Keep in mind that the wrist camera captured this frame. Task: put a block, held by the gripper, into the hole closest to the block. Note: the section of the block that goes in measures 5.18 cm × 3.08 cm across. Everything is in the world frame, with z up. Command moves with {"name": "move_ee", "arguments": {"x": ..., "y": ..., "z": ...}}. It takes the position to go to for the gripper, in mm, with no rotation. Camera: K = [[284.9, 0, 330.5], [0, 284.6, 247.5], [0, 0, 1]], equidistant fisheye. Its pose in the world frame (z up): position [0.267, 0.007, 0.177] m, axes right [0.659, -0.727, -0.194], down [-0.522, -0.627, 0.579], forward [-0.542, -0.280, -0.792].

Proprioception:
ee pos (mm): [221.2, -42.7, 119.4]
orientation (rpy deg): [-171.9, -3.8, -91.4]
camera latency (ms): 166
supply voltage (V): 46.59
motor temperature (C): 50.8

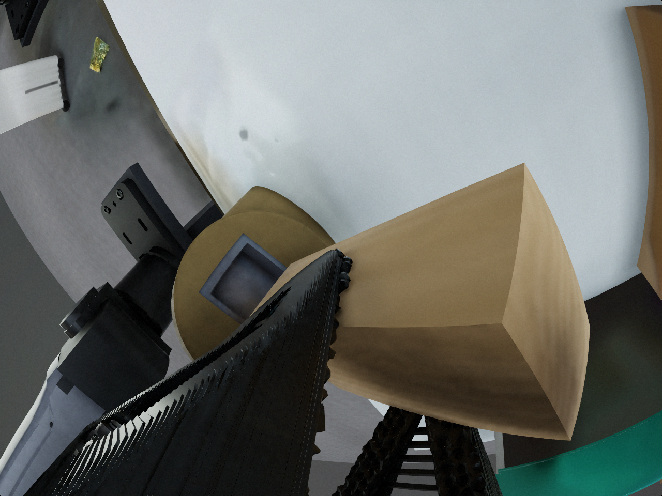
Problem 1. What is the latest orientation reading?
[-171.9, -3.8, -91.4]

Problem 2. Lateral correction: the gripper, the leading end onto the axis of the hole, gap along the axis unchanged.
{"name": "move_ee", "arguments": {"x": 223.5, "y": -25.9, "z": 112.9}}
